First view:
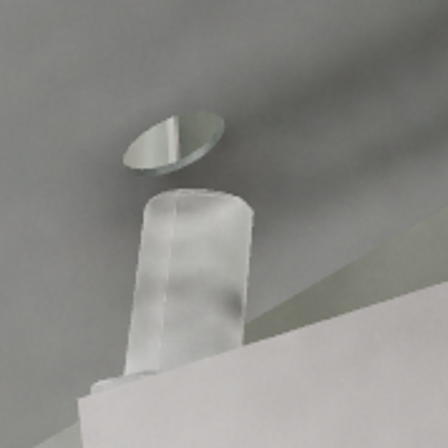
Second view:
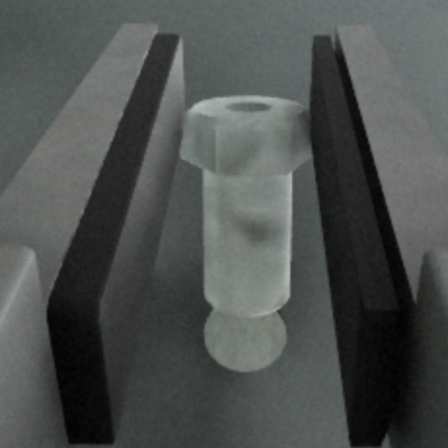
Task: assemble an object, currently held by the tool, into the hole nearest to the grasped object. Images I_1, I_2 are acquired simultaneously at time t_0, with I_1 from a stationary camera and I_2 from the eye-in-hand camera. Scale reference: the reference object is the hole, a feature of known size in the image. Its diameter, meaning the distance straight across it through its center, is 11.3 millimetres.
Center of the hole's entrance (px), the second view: (245, 332)
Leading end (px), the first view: (200, 204)

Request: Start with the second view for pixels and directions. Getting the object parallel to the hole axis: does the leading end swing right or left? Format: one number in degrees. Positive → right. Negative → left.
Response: +2

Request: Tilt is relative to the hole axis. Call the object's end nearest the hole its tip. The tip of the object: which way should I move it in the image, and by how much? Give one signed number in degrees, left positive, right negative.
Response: -2°
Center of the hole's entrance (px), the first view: (174, 143)
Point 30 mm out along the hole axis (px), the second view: (241, 183)
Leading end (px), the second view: (247, 297)

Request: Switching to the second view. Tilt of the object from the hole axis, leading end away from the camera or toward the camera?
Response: Toward

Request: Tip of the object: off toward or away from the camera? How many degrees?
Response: Toward, 29°
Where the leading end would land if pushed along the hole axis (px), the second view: (247, 330)
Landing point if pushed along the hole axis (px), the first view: (171, 144)
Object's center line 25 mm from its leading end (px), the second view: (248, 107)
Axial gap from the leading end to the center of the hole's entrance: 8.0 mm

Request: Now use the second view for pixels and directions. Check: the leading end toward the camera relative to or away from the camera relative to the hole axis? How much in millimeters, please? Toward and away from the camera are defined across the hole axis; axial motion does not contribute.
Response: Away, 0.3 mm
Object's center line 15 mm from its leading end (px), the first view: (185, 349)
